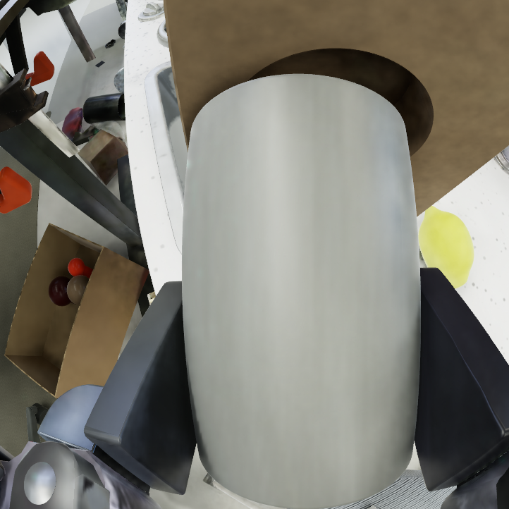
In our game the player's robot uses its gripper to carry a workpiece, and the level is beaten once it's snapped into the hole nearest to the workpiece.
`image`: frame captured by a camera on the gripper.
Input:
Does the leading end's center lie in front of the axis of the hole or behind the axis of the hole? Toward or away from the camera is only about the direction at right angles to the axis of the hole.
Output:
in front

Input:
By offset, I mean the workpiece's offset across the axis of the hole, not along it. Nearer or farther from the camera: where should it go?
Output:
farther

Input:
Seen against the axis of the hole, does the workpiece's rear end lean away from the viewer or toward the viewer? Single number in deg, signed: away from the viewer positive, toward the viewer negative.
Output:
11.2
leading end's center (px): [297, 137]
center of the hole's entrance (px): [331, 131]
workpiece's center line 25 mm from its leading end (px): [300, 257]
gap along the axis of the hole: 0.4 cm
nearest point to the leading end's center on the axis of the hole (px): [332, 143]
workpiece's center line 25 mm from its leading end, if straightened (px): [298, 252]
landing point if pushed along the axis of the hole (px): [297, 125]
